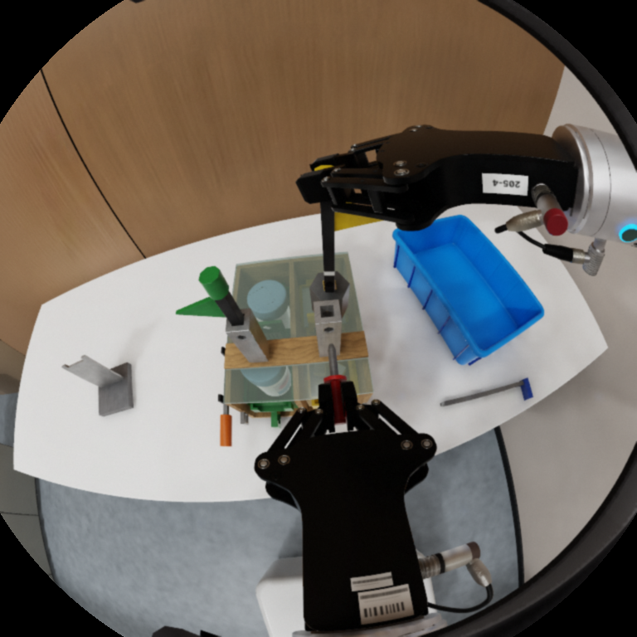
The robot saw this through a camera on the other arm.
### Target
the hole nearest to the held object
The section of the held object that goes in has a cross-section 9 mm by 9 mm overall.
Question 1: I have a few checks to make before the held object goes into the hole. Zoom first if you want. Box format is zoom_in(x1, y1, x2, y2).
zoom_in(270, 260, 370, 360)
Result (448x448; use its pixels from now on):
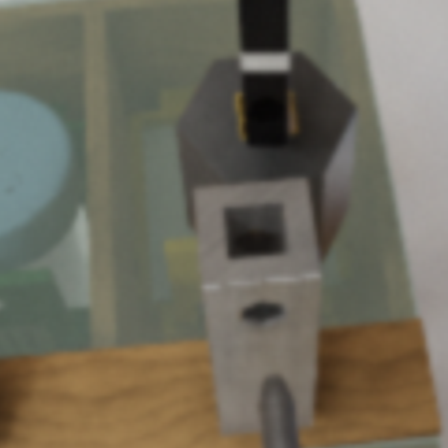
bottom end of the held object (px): [267, 134]
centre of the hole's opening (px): [266, 113]
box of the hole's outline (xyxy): [238, 91, 296, 137]
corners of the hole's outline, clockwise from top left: [238, 96], [289, 91], [296, 131], [243, 137]
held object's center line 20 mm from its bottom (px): [266, 73]
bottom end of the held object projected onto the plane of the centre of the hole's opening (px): [267, 136]

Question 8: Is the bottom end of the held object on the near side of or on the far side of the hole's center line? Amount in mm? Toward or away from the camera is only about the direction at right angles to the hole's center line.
5.9 mm to the near side

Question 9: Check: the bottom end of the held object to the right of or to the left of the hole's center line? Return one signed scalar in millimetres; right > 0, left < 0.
0.0

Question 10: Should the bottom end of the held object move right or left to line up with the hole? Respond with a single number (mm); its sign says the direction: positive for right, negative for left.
0.0
